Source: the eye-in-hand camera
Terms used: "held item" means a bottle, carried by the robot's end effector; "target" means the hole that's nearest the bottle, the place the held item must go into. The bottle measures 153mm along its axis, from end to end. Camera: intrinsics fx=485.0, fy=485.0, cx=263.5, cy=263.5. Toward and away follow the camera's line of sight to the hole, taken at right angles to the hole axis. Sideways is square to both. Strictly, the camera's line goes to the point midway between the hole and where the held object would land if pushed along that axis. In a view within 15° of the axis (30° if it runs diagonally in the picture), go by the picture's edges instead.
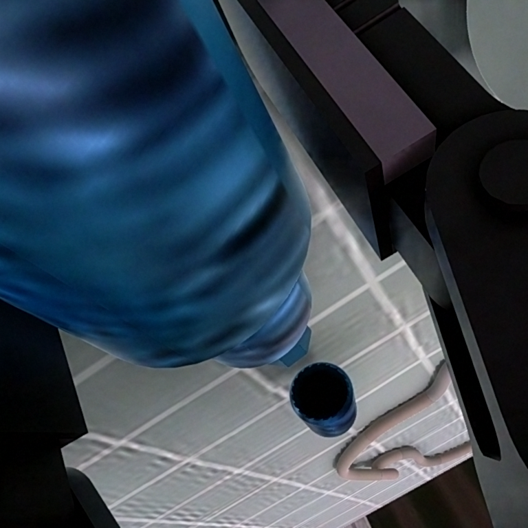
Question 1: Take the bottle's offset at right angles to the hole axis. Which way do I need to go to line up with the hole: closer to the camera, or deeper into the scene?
Closer to the camera.
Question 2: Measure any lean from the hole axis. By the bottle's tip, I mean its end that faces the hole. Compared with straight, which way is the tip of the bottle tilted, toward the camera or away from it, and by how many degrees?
Away from the camera, 4°
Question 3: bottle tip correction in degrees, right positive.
-7
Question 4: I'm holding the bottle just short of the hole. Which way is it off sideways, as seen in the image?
Left.
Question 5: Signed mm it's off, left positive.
2 mm
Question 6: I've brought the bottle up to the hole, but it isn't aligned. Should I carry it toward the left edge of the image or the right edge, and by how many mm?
The right edge, 2 mm
